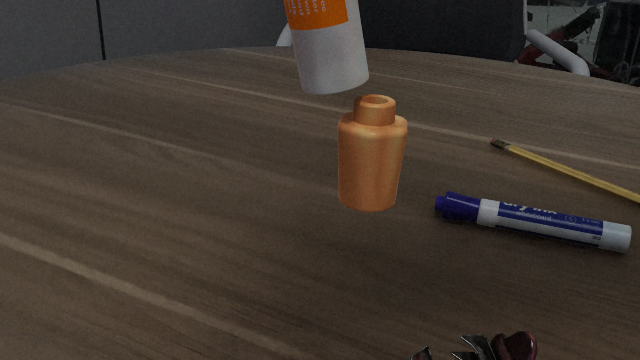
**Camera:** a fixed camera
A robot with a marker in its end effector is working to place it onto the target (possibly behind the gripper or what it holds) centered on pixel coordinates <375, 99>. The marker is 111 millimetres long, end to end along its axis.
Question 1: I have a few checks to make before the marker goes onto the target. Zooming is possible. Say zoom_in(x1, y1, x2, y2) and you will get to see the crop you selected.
zoom_in(220, 0, 410, 190)
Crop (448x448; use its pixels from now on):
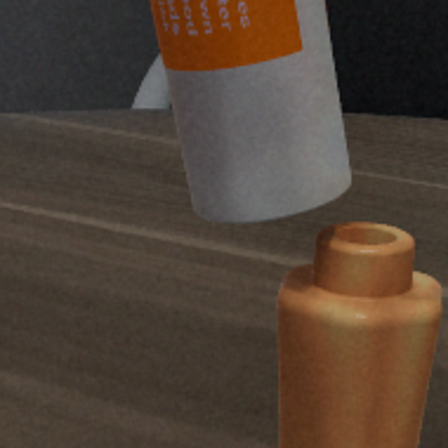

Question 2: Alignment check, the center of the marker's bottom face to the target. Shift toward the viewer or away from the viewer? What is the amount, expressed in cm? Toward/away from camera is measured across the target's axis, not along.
Toward, 0.10 cm

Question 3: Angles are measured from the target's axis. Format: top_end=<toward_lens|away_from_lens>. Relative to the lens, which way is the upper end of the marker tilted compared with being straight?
top_end=toward_lens

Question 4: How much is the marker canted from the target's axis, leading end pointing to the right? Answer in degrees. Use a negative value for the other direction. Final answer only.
13

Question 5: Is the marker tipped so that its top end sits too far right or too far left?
left
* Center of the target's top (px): (365, 234)
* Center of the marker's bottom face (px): (272, 195)
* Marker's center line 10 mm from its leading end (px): (256, 106)
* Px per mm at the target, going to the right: 9.2
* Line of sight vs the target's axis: 73°
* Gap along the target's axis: 0.35 cm
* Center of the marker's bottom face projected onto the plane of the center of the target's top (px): (270, 226)
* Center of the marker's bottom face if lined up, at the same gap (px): (368, 203)
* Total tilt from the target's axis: 13°
